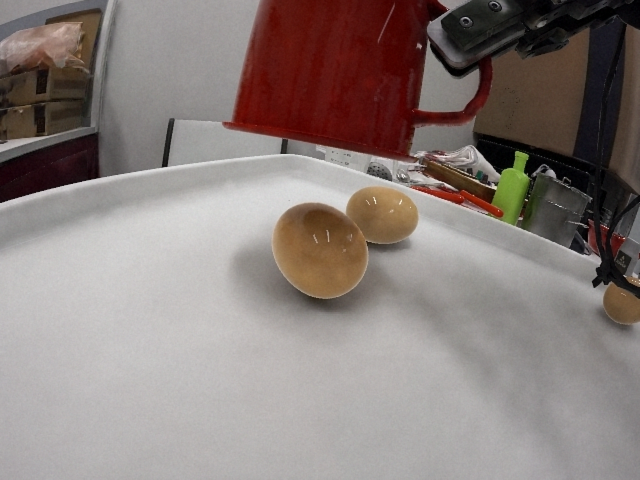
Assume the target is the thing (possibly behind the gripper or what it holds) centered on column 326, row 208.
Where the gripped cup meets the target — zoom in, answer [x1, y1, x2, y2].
[170, 0, 520, 350]
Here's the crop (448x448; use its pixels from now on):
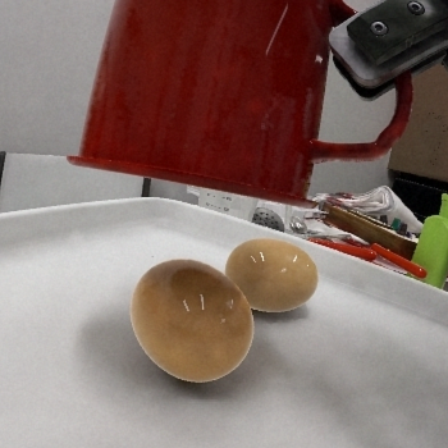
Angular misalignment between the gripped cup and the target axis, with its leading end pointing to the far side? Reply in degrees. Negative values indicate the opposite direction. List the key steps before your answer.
Leading end at [193, 183]
50 mm back along its center line: [217, 55]
If it were straight, that would be at [217, 53]
The difference has a component of 1.9 px to the far side
At about 0.68 px/mm, that's 1.9 / 0.68 = 2.8 mm
Its upper end leans asin(2.8 / 50) = 3° that way, so its leading end points to the near side
Answer: -3
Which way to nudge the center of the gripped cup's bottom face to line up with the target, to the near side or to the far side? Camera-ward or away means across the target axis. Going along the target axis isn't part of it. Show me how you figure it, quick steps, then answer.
Leading end at [193, 183], target at [200, 267]
Gap along the axis ≈ 29.9 mm
Pushed straight on, it lands at [179, 259]
Its miss has a component of 4.0 px to the far side
Scale that way ≈ 0.77 px/mm
Offset = 4.0 / 0.77 = 5.2 mm
Answer: near side
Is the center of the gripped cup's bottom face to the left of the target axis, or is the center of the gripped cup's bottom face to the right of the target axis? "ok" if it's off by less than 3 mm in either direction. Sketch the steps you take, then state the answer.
Leading end at [193, 183], target at [200, 267]
Gap along the axis ≈ 29.9 mm
Pushed straight on, it lands at [179, 259]
Its miss has a component of 22.1 px left
Scale that way ≈ 2.63 px/mm
Offset = 22.1 / 2.63 = 8.4 mm
Answer: left
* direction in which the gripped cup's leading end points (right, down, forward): [-0.18, 0.92, 0.35]
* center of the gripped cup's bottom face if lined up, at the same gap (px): [216, 188]
